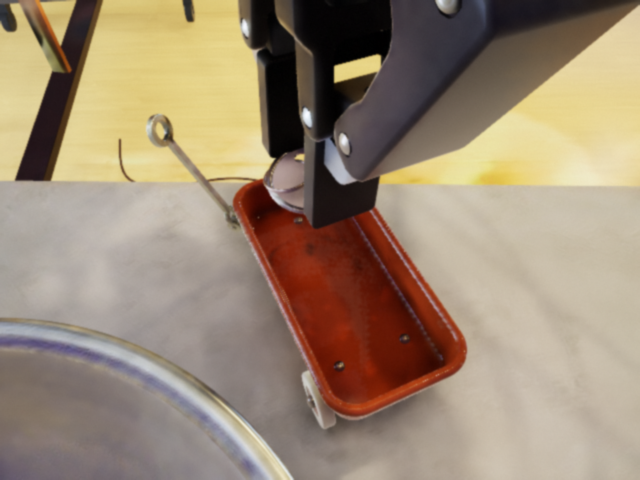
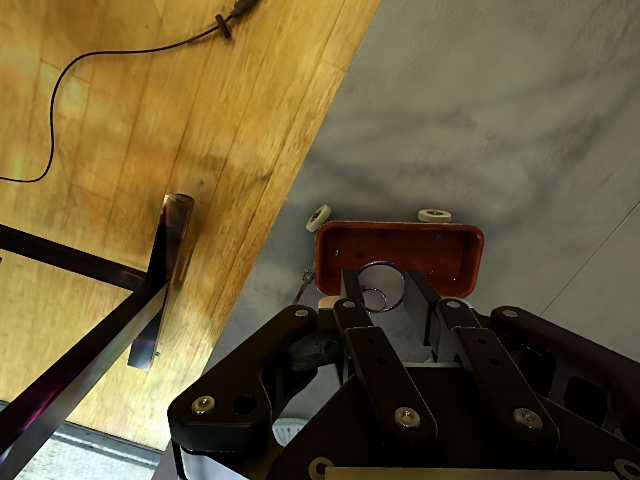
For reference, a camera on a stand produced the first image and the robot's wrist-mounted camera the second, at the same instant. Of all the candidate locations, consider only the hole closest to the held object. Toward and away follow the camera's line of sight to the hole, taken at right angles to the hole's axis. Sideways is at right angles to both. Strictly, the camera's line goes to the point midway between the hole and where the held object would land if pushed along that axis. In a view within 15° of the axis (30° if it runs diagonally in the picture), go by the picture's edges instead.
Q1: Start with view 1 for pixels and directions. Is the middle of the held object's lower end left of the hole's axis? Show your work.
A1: Leading end at (312,178), hole at (338,264)
Gap along the axis ≈ 27.9 mm
Pushed straight in, it lands at (314,231)
Its miss has a component of 24.8 px left
Scale that way ≈ 2.8 px/mm
Offset = 24.8 / 2.8 = 8.9 mm
So: yes

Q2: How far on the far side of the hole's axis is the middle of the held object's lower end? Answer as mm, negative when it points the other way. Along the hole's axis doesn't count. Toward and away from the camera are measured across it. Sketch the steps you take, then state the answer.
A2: View 1: leading end at (312,178), hole at (338,264)
View 2: leading end at (376,286), hole at (398,262)
Let g be the gap along the axis, d the offset away from view 1's camera, and s the offset to the right in view 1
s ≈ -8.8 mm
In view 1 it looks 27.6 mm out along the axis: 0.56 g + 0.83 d + 0.03 s = 27.6
In view 2 it looks 6.1 mm out along the axis: 0.45 g - 0.74 d - 0.5 s = 6.1
Solving: g = 28.0 mm, d = 14.7 mm
So: 14.7

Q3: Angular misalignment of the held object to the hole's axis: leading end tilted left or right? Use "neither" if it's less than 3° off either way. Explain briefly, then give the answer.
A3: Leading end at (312,178)
10 mm back along its center line: (310,157)
If it were straight, that would be at (311,156)
The difference has a component of 0.9 px left
At about 3.23 px/mm, that's 0.9 / 3.23 = 0.3 mm
Its tail end leans asin(0.3 / 10) = 2° that way, so its leading end points right
So: neither

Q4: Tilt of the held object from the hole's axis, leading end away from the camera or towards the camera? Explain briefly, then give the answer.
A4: If it were straight, the held object would be seen about 43° from end-on
It's seen about 42° from end-on
Its tail end leans 43 - 42 = 1° towards the camera, so its leading end points away from the camera
So: away

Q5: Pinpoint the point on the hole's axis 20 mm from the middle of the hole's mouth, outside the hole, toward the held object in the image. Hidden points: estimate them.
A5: (340,229)

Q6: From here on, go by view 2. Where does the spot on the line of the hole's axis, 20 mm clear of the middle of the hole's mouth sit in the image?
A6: (406,277)

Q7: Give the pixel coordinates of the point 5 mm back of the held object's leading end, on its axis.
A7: (378,291)

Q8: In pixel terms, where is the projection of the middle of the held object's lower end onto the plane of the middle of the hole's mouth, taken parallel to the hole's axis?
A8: (369,264)

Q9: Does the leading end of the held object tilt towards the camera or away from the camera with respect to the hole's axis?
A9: towards

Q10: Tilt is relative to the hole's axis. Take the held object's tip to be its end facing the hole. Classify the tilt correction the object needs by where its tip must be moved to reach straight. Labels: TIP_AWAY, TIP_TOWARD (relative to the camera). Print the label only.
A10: TIP_AWAY
